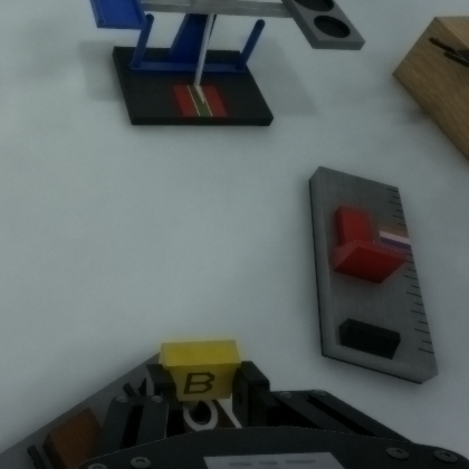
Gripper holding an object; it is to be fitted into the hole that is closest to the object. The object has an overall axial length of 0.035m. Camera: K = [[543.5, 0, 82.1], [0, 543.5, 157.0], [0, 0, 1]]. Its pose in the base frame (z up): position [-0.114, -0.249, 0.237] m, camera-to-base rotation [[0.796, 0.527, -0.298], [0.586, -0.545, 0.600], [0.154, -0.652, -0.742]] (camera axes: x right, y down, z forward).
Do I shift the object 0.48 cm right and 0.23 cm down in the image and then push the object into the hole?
Not yet. Tilt the object's back end 9° right and 11° down in the image, pivoting on its leading end. Then make that move, and guide it straight in.

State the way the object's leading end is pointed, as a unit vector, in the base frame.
[0.23, -0.06, -0.97]

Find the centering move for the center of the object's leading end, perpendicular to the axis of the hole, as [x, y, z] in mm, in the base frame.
[5.2, 1.0, 0.0]

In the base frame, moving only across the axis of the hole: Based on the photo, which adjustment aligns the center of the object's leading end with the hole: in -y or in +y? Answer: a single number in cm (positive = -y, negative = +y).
-0.10
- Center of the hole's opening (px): (200, 412)
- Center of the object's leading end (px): (189, 404)
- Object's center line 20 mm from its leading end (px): (195, 375)
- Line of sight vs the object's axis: 29°
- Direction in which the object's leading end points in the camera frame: [0.00, 0.79, 0.62]
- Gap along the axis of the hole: 0.20 cm
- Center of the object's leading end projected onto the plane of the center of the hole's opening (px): (187, 405)
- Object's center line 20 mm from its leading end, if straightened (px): (205, 386)
